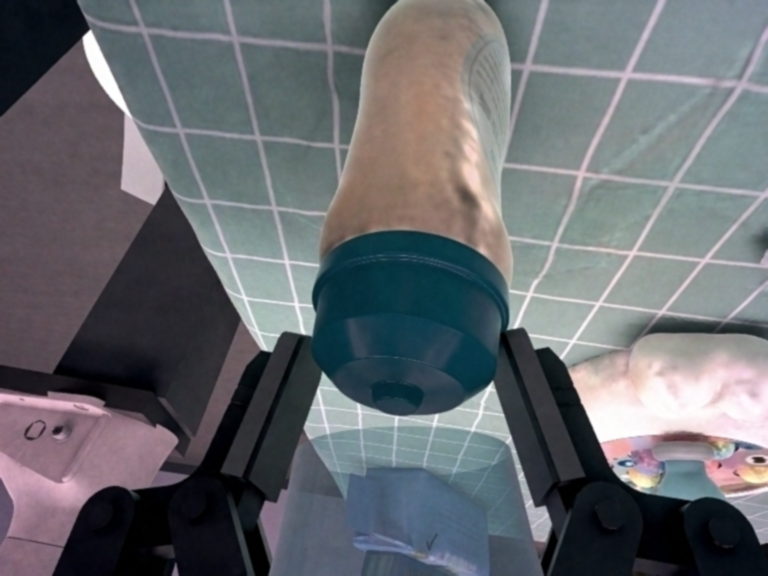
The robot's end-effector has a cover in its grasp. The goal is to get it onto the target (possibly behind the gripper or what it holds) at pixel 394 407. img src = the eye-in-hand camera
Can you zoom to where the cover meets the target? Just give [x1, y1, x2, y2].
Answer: [230, 206, 600, 576]
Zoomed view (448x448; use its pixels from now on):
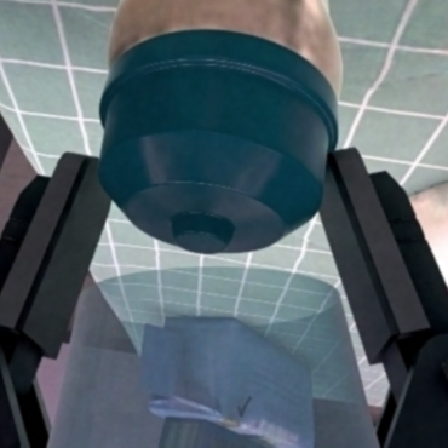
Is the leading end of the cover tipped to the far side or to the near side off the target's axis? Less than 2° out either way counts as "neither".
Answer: Near side
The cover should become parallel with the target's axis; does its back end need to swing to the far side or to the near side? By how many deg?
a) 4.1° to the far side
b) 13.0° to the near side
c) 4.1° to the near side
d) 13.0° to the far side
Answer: c
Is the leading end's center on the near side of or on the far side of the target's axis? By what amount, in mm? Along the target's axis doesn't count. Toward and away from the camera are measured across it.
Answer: Far side, 9.3 mm
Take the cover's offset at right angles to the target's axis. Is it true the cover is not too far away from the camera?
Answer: No
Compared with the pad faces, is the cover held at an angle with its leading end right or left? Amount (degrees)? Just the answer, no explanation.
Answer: Left, 1.8°
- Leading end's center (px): [208, 302]
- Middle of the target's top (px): [199, 244]
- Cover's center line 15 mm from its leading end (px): [210, 392]
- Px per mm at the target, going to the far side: 2.1
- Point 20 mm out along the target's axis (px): [181, 361]
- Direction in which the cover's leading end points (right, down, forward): [0.00, -0.85, 0.52]
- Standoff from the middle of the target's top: 7.2 mm
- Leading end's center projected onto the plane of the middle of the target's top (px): [213, 265]
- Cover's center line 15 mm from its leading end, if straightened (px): [197, 390]
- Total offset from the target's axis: 9.9 mm
